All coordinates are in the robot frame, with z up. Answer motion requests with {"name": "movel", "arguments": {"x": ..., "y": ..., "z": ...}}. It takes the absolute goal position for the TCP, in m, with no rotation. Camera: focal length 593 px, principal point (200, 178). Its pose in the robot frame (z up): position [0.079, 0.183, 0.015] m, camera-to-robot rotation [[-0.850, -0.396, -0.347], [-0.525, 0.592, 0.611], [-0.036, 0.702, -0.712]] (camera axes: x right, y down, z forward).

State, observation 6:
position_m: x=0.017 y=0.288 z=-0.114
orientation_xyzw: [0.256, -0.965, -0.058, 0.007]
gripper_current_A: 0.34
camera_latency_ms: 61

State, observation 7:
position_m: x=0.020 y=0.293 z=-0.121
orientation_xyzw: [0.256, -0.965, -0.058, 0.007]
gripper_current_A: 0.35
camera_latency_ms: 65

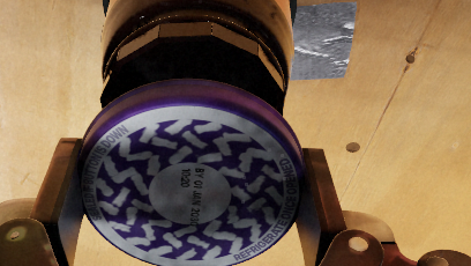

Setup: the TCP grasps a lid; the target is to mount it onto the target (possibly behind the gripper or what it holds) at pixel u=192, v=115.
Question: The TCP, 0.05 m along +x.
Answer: {"name": "movel", "arguments": {"x": 0.070, "y": 0.293, "z": -0.121}}
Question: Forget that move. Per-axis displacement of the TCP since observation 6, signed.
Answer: x=0.003 y=0.005 z=-0.007
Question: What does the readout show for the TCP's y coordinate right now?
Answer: 0.293
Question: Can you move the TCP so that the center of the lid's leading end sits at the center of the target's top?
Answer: {"name": "movel", "arguments": {"x": 0.022, "y": 0.291, "z": -0.146}}
